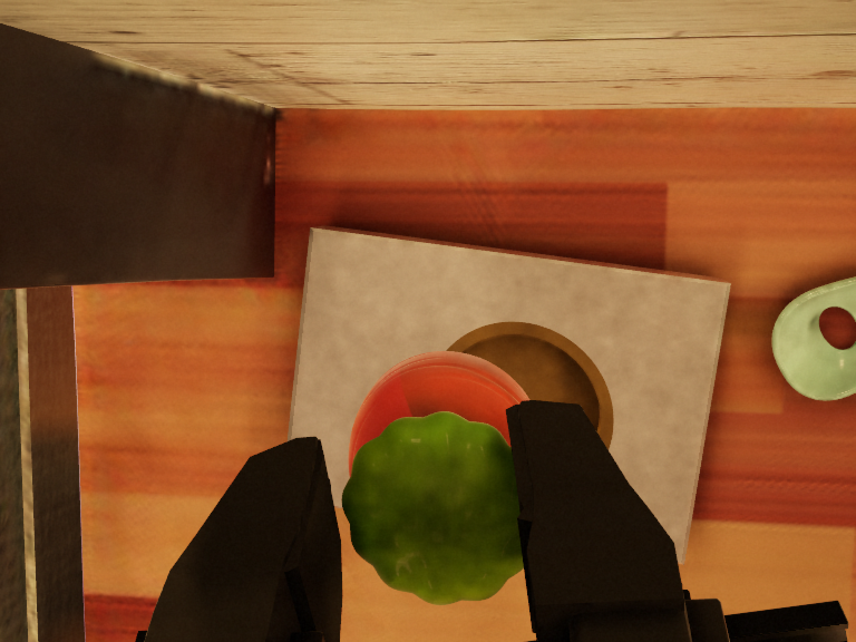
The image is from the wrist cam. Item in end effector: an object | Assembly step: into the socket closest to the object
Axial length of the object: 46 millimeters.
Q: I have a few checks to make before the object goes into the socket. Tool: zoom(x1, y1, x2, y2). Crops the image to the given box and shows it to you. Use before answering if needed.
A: zoom(300, 100, 800, 600)
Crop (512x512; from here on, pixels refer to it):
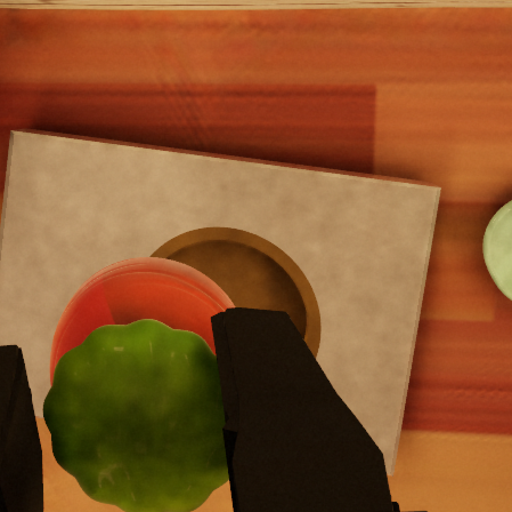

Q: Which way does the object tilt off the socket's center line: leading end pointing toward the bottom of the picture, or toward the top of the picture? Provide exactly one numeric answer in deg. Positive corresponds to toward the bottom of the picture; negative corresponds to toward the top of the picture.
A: 1

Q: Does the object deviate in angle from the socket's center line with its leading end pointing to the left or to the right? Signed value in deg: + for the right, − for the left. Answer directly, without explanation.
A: -5

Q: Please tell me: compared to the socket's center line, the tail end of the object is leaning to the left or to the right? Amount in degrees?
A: 5 degrees right

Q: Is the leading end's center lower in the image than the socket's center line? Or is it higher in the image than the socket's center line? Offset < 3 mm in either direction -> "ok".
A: Higher
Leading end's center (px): [149, 354]
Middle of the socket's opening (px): [219, 326]
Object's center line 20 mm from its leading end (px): [146, 381]
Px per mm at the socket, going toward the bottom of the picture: 4.1
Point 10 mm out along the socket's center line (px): [217, 335]
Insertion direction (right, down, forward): [0.13, -0.12, 0.98]

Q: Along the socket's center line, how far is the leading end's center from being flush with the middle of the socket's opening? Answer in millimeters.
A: Hard to tell when looking along the axis: about 45 to 72 mm. A look from the side would settle it.
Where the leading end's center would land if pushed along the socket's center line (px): [176, 297]
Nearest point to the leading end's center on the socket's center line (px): [205, 391]
